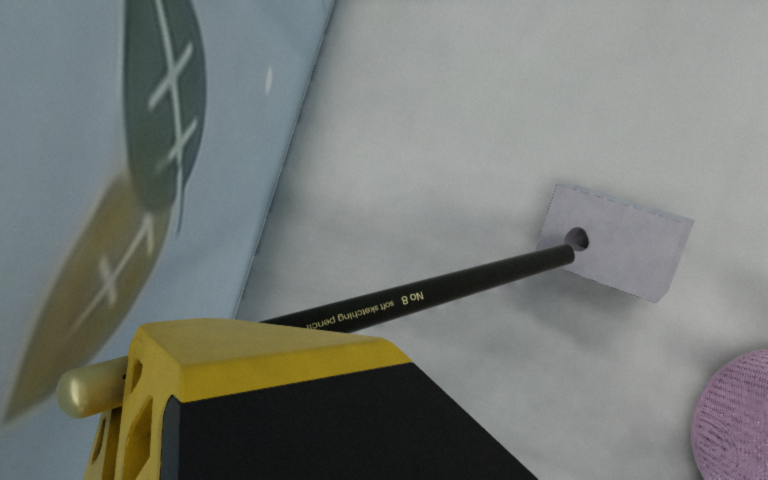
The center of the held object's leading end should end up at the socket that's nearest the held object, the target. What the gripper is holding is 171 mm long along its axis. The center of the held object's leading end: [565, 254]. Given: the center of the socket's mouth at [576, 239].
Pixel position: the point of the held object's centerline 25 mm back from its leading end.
[531, 264]

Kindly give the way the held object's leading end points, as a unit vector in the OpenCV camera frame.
[0.64, -0.11, 0.76]

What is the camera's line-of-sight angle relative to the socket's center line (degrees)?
14

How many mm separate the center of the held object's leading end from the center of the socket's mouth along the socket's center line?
Hard to tell when looking along the axis: probably 8 to 35 mm. A side view would settle it.

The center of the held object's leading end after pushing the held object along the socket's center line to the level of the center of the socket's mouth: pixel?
[584, 248]

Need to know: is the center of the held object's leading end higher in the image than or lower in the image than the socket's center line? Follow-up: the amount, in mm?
3.3 mm lower

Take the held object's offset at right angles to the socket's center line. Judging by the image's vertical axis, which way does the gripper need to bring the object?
Up

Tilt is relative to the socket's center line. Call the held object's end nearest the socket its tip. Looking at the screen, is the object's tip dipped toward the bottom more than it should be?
No

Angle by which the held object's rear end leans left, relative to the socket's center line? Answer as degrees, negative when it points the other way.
10

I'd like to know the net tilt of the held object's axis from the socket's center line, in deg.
10
